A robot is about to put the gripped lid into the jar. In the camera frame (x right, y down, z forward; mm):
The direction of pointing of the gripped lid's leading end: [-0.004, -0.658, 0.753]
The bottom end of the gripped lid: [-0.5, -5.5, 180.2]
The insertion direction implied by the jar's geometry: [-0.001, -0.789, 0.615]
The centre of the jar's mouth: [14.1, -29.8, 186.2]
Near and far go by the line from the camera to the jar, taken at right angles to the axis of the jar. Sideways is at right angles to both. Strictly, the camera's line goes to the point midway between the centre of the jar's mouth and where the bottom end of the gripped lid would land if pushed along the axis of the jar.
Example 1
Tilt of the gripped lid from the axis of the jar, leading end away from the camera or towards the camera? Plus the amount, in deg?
Away, 11 degrees
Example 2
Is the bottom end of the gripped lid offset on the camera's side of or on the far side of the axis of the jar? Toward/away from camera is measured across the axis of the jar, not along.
Far side
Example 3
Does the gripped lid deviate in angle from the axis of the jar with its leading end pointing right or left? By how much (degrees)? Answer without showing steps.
Left, 1 degree
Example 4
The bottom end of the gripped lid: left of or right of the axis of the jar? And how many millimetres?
Left, 15.2 mm
